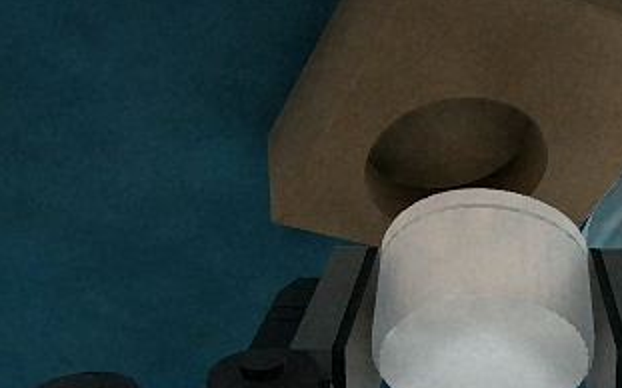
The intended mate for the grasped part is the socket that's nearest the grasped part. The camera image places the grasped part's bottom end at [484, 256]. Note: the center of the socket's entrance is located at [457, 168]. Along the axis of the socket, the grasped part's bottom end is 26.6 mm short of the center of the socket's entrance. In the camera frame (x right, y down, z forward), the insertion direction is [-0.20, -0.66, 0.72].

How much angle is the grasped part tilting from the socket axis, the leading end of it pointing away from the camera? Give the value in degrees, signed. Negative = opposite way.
2
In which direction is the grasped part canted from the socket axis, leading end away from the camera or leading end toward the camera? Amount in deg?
2° away
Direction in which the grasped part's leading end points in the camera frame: [-0.01, -0.67, 0.74]
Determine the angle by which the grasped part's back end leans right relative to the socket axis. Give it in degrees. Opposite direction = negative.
-11
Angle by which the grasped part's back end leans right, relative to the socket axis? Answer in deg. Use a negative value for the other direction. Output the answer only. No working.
-11
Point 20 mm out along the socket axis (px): [478, 249]
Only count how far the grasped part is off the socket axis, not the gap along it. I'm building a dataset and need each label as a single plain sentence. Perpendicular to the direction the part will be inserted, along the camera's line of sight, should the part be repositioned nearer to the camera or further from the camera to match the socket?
It should be repositioned further from the camera.
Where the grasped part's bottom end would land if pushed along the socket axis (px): [456, 145]
